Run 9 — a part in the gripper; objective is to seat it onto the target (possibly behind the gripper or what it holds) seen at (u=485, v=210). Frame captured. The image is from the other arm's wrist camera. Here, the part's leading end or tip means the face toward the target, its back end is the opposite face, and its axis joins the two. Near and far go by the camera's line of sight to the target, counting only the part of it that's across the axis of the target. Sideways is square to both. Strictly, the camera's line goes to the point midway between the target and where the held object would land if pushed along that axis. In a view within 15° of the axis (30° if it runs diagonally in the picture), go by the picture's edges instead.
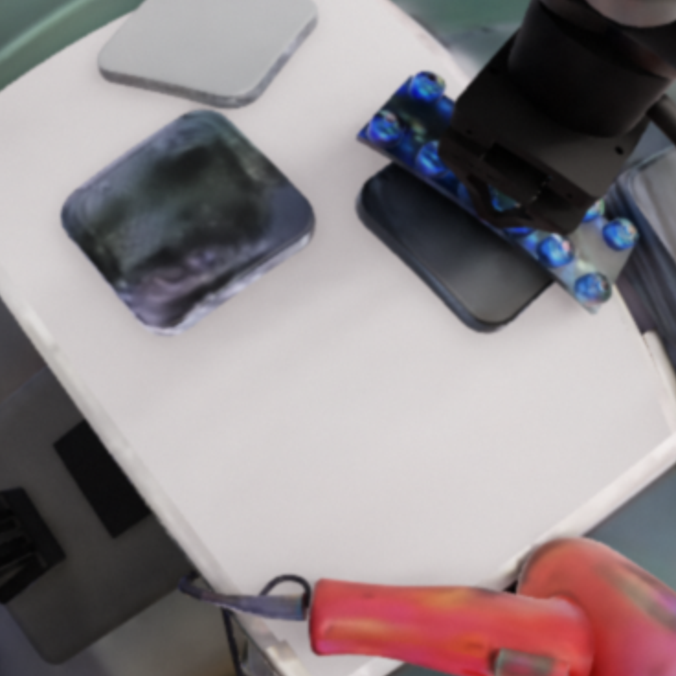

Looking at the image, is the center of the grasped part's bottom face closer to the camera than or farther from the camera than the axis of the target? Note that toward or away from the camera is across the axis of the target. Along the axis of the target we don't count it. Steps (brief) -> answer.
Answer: Leading end at (505, 188), target at (485, 210)
Gap along the axis ≈ 8.9 mm
Pushed straight on, it lands at (500, 194)
Its miss has a component of 21.5 px farther from the camera
Scale that way ≈ 1.26 px/mm
Offset = 21.5 / 1.26 = 17.1 mm
Answer: farther
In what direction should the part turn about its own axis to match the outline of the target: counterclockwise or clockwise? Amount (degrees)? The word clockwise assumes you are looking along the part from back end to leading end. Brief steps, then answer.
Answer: Across its leading end, its midline runs from (383, 108) to (610, 280)
Matched to the target, that would run from (400, 93) to (597, 298)
So it's rolled about 12° counterclockwise
Answer: 12° clockwise
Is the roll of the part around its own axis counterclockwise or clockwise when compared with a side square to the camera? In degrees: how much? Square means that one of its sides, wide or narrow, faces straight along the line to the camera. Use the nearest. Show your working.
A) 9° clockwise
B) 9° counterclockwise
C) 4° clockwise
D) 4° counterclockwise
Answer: Across its leading end, its midline runs from (383, 108) to (610, 280)
Square to the camera, that would run from (395, 96) to (601, 293)
So it's rolled about 9° counterclockwise
Answer: B
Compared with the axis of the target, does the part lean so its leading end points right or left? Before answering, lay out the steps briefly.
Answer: Leading end at (505, 188)
10 mm back along its center line: (512, 182)
If it were straight, that would be at (512, 181)
The difference has a component of 0.7 px right
At about 1.79 px/mm, that's 0.7 / 1.79 = 0.4 mm
Its back end leans asin(0.4 / 10) = 2° that way, so its leading end points left
Answer: left
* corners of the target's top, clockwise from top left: (346, 195), (473, 105), (602, 237), (493, 340)
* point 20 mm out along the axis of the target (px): (498, 197)
